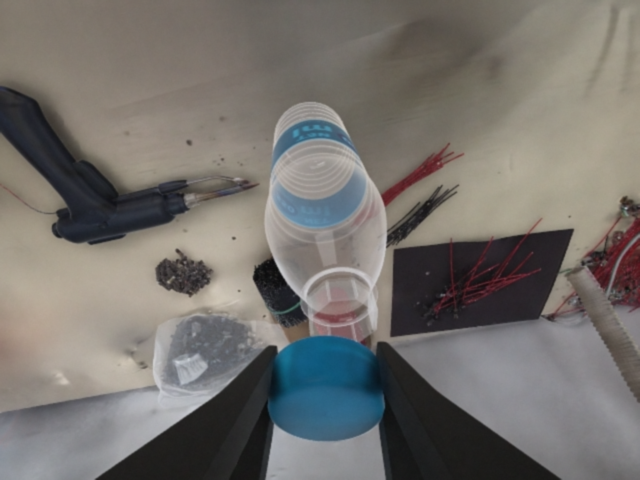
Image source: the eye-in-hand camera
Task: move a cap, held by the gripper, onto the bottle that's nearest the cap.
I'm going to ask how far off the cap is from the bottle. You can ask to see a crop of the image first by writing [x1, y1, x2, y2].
[220, 230, 410, 420]
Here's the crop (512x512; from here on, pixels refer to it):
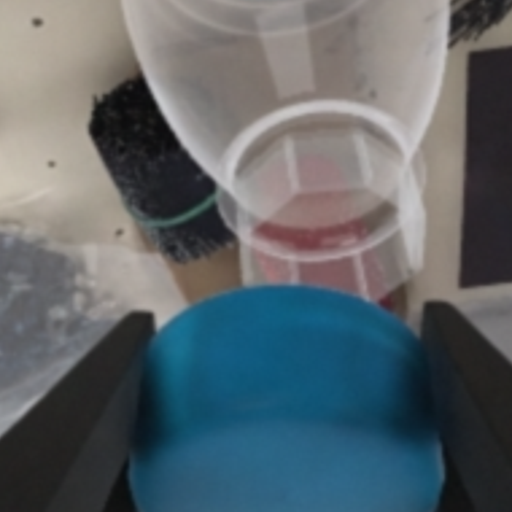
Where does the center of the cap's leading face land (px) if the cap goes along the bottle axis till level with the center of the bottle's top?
(269, 230)
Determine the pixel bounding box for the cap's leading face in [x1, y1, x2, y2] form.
[142, 281, 429, 455]
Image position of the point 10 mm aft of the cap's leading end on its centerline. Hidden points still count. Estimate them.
(285, 460)
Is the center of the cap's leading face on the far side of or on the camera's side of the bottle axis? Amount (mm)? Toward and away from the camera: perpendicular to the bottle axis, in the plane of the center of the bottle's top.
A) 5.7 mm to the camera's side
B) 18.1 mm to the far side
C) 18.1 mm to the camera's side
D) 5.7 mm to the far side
A
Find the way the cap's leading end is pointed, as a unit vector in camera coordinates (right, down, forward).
[0.01, -0.58, 0.82]
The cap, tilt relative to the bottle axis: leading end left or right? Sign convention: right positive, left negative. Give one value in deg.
+5.2
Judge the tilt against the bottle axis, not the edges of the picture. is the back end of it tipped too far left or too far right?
left
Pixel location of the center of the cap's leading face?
(285, 376)
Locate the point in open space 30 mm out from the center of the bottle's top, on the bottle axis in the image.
(369, 456)
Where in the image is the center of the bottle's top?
(332, 251)
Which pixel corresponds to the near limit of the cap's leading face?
(267, 282)
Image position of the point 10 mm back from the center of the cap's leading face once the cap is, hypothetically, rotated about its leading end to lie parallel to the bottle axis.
(294, 459)
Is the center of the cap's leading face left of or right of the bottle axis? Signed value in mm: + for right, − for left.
-8.1
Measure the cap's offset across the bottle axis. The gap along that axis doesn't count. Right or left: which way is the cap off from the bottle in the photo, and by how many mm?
Left, 8.1 mm
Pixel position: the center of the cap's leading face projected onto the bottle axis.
(358, 396)
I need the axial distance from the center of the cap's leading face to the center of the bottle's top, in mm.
22.5
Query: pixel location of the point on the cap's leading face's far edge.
(299, 455)
